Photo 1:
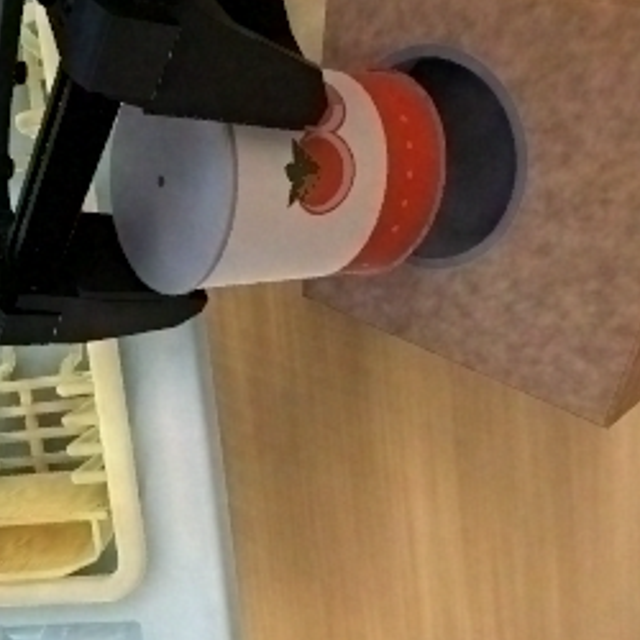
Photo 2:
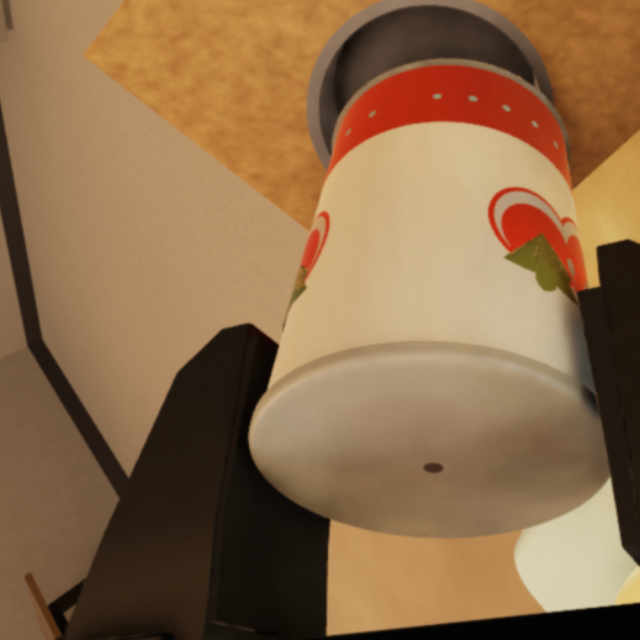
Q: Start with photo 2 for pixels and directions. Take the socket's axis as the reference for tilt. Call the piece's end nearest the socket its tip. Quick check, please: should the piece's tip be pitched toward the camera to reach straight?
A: No
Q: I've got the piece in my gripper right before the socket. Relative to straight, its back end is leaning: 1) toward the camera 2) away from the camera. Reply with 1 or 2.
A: 2
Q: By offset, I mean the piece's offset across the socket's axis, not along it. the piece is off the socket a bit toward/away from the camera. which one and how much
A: away, 3.3 mm
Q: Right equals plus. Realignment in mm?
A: -5.0 mm
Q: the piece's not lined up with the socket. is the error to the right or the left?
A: to the right
